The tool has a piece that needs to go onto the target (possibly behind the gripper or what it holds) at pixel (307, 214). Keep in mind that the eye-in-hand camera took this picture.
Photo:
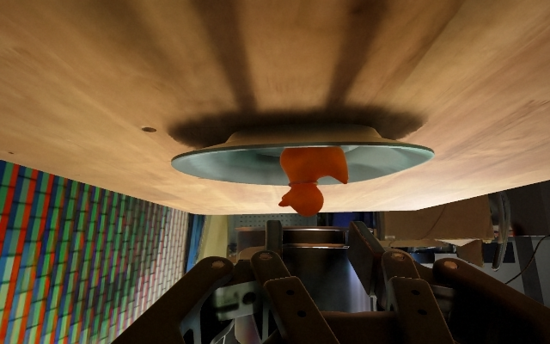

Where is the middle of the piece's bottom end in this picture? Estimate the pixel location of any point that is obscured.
[302, 228]
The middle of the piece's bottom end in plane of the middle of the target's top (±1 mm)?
No
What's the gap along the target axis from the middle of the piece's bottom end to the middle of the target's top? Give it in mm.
9.6 mm
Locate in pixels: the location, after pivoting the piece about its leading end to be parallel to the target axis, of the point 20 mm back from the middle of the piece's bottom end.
[303, 258]
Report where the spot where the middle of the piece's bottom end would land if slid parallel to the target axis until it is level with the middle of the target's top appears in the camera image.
[301, 215]
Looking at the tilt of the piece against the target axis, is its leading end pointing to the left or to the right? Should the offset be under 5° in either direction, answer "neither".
neither
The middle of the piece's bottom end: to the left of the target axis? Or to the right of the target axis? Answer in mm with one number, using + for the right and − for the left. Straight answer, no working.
-4.4
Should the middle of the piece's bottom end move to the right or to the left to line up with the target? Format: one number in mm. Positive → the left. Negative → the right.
-4.4
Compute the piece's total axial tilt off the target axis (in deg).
1
